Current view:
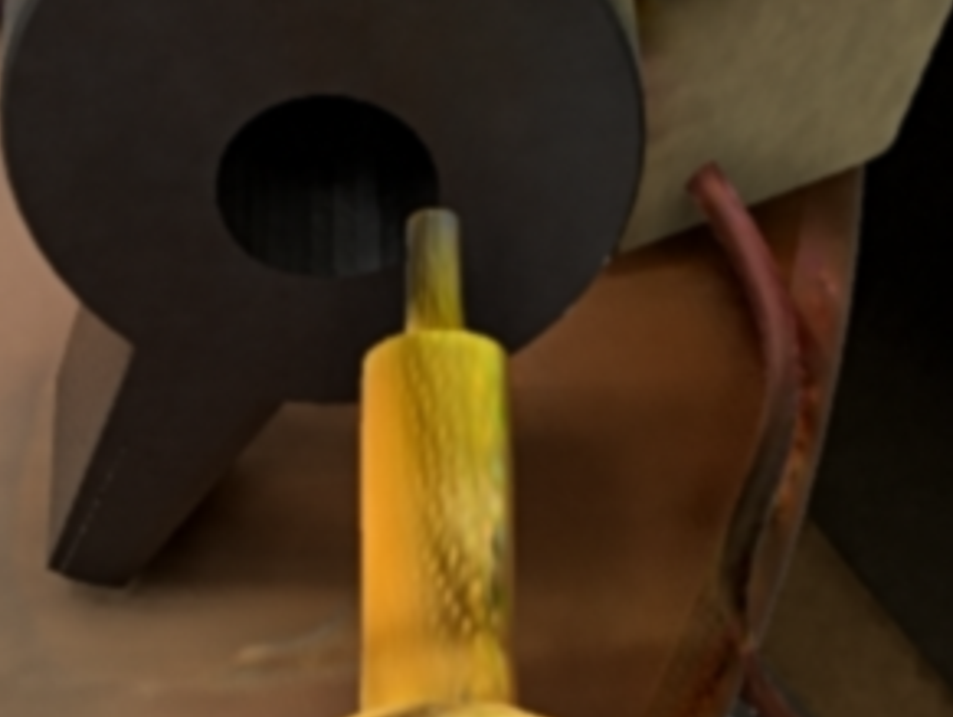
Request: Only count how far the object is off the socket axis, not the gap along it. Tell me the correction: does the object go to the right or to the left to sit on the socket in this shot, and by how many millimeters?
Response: To the left, 8 millimeters

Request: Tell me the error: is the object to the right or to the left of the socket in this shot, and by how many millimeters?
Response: To the right, 8 millimeters

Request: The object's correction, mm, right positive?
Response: -8 mm

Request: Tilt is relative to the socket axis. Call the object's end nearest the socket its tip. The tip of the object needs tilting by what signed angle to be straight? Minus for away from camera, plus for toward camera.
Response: -14°

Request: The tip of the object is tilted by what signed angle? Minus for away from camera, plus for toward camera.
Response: +14°
